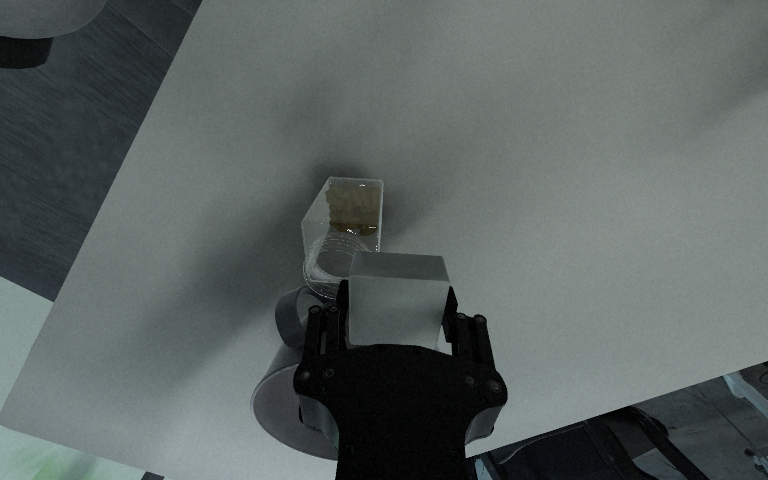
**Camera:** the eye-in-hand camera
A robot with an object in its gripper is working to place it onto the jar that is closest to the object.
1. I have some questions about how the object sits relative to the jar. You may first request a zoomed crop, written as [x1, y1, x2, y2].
[310, 170, 590, 450]
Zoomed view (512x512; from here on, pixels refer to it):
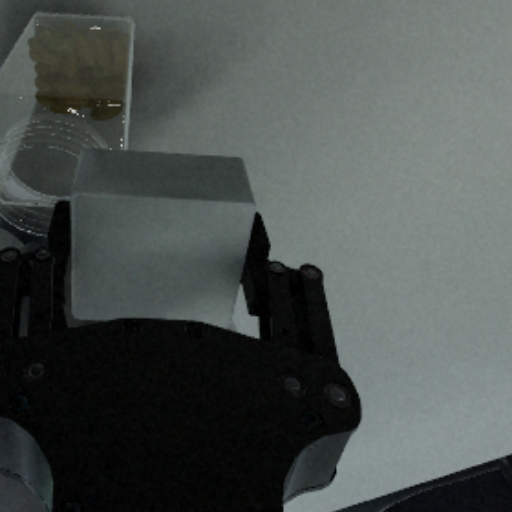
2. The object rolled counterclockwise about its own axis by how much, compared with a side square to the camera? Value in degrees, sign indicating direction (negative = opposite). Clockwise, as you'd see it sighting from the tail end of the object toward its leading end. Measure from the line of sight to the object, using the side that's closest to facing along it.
-4
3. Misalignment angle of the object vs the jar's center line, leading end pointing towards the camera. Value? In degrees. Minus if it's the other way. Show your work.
If it were straight, the object would be seen about 42° from end-on
It's seen about 40° from end-on
Its tail end leans 42 - 40 = 2° towards the camera, so its leading end points away from the camera
Final answer: -2
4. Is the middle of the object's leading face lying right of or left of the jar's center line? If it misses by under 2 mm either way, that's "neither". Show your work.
Leading end at (156, 216), jar at (47, 193)
Gap along the axis ≈ 4.4 mm
Pushed straight on, it lands at (156, 208)
Its miss has a component of 110.8 px right
Scale that way ≈ 2.63 px/mm
Offset = 110.8 / 2.63 = 42.1 mm
Final answer: right
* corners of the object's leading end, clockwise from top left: (80, 146), (245, 156), (222, 276), (81, 267)
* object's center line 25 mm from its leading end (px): (157, 264)
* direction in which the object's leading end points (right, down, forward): [0.03, -0.49, 0.87]
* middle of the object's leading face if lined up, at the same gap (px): (44, 200)
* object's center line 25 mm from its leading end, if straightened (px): (157, 267)
